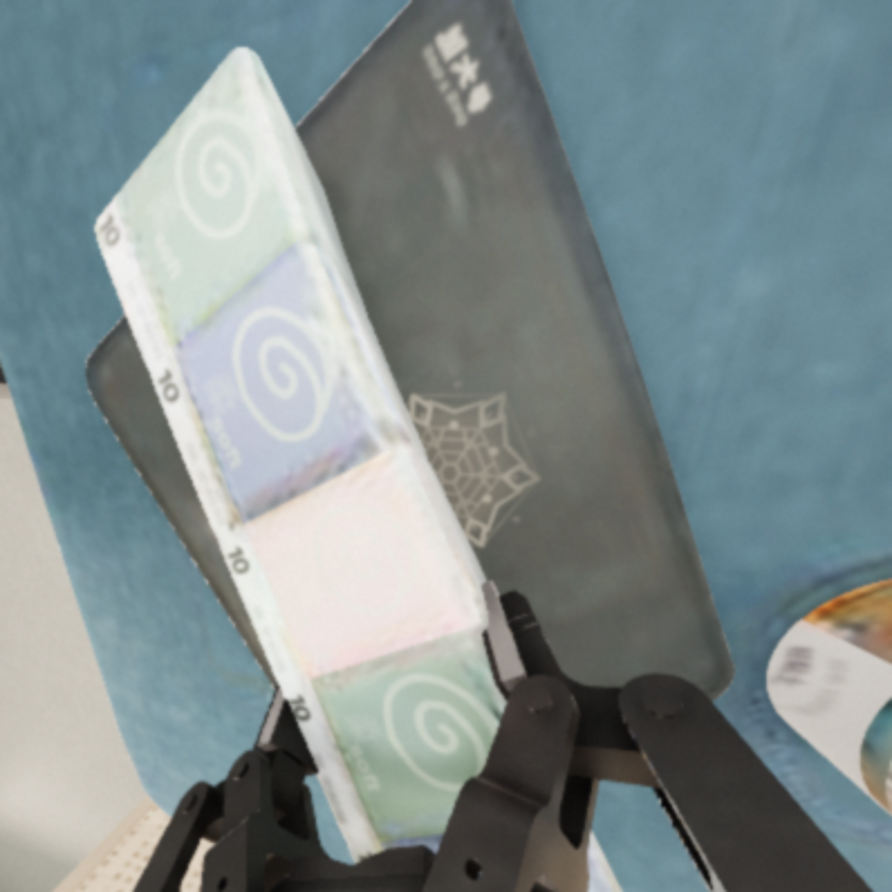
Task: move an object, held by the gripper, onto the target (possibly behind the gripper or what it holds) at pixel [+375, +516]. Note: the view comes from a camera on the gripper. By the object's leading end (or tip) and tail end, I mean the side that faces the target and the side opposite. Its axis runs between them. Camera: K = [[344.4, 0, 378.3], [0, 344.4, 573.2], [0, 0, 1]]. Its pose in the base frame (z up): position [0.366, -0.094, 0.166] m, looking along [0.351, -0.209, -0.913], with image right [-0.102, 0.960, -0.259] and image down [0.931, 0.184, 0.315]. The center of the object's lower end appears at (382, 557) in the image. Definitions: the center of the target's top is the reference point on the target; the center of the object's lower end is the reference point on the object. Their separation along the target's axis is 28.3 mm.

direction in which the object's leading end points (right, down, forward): [0.34, -0.14, 0.93]
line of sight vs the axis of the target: 18°
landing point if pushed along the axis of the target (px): (397, 541)

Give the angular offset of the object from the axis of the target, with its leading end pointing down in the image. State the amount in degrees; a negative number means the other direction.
10

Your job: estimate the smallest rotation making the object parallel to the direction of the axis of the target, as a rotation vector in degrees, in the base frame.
[-6, 9, 0]

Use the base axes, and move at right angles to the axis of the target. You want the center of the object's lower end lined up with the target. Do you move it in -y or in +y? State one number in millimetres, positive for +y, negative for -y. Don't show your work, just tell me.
-12.4

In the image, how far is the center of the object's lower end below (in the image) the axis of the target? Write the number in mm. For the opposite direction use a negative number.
11.9

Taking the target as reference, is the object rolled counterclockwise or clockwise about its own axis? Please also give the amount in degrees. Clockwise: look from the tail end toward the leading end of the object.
0°

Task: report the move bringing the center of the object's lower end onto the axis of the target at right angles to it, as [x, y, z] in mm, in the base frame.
[-10.6, -12.4, 0.0]

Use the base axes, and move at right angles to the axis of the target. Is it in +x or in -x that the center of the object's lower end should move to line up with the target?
-x

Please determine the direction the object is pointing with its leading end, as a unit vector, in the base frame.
[0.16, 0.11, -0.98]
